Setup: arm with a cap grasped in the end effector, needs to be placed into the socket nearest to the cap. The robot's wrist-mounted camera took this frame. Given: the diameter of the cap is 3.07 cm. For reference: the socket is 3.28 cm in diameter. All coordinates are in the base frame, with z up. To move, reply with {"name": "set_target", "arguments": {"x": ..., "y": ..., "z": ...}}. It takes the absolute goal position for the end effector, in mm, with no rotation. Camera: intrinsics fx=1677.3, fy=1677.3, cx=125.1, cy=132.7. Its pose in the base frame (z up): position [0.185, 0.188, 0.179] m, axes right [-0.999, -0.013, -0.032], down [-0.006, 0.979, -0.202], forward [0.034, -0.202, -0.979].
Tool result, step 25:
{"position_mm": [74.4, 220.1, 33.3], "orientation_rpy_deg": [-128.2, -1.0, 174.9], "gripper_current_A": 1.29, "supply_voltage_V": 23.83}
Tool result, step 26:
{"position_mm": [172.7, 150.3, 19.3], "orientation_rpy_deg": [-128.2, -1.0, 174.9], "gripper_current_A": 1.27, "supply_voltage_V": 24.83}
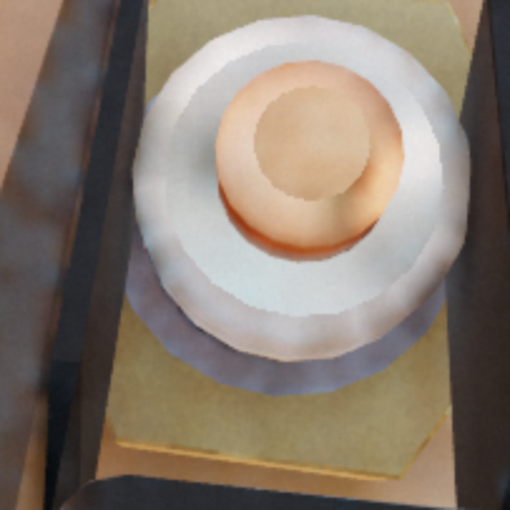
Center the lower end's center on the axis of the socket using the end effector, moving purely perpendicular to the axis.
{"name": "set_target", "arguments": {"x": 172.2, "y": 147.6, "z": 19.3}}

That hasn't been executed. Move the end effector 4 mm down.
{"name": "set_target", "arguments": {"x": 172.7, "y": 150.3, "z": 15.3}}
